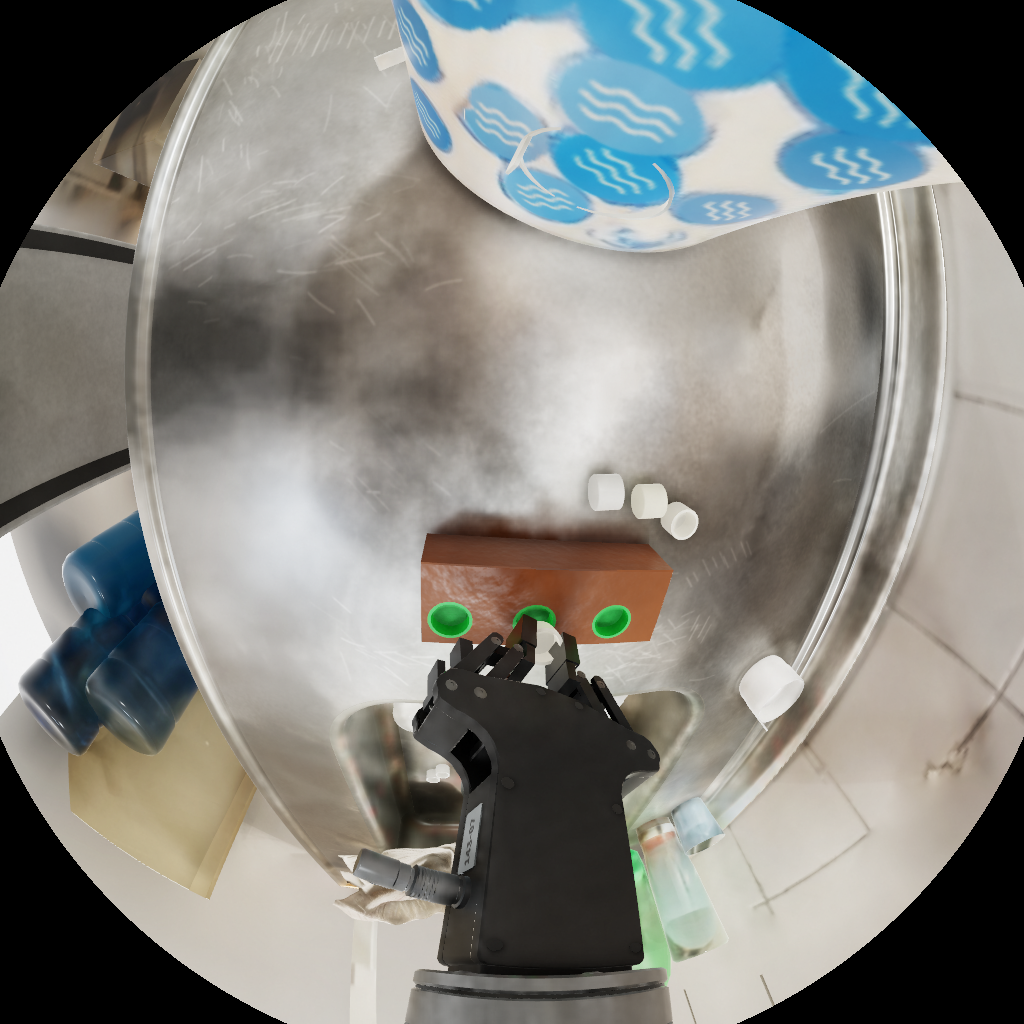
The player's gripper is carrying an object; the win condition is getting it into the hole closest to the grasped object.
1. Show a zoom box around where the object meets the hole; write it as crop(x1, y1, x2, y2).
crop(490, 570, 590, 670)
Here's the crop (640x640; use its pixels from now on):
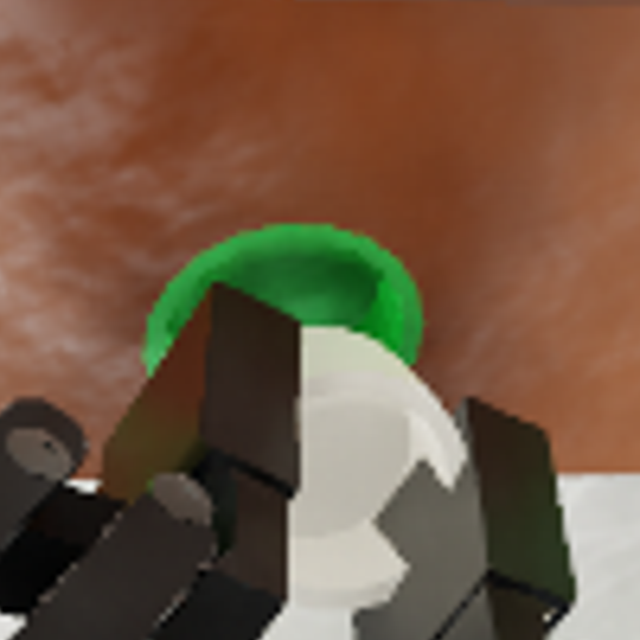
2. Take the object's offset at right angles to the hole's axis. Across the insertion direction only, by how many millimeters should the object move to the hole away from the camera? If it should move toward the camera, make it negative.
-3.2 mm
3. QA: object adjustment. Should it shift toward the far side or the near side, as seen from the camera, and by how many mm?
Near side, 3.2 mm
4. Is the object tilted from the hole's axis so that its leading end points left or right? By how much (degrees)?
left, 6.2°
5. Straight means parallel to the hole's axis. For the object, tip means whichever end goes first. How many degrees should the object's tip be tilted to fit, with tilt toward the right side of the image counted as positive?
6.2°
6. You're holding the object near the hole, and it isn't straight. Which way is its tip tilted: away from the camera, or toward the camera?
away
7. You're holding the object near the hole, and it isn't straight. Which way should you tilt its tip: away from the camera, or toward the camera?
toward
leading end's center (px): [308, 437]
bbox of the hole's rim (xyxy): [163, 241, 403, 431]
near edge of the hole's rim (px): [259, 245]
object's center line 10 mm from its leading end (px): [333, 476]
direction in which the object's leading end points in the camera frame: [-0.12, 0.03, 0.99]
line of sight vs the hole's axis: 38.4°
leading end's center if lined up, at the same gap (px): [302, 406]
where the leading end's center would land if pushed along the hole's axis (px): [289, 370]
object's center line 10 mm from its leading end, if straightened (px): [330, 520]
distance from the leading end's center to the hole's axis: 0.0033 m
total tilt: 22.2°
